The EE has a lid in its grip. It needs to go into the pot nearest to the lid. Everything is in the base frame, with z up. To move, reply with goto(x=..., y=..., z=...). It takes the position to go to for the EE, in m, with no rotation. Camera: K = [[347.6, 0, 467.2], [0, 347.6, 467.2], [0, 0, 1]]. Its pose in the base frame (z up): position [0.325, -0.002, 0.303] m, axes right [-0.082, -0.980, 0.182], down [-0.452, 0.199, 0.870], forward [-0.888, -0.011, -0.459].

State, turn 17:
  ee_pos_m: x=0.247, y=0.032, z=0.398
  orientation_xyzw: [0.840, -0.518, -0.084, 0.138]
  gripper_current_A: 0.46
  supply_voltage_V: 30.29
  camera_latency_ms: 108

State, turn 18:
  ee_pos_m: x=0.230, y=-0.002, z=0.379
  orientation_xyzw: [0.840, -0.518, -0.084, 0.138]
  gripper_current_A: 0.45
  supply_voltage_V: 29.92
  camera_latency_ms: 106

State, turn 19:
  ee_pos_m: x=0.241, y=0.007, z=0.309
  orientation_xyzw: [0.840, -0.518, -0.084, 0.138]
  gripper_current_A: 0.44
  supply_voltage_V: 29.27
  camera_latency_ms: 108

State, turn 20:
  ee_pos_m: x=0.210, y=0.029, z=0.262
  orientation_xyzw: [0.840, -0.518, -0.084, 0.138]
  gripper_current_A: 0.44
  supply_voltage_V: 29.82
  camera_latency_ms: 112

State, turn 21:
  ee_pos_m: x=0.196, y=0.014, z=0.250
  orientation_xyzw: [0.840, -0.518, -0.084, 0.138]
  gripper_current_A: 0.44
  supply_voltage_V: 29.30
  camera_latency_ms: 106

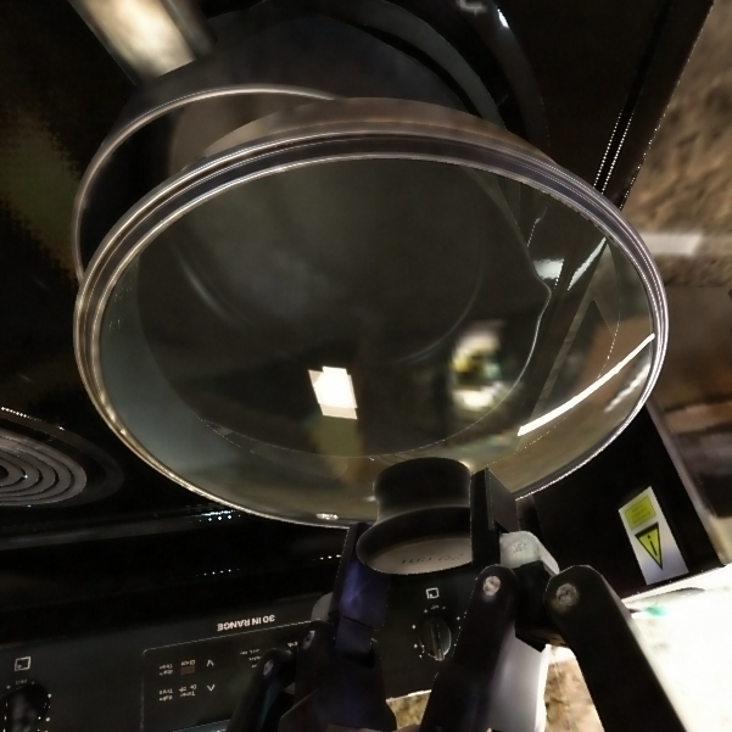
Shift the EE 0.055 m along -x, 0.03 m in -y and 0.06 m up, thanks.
goto(x=0.141, y=-0.016, z=0.310)
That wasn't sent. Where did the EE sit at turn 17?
x=0.247, y=0.032, z=0.398
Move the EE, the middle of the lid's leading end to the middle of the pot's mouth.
goto(x=0.190, y=0.043, z=0.217)
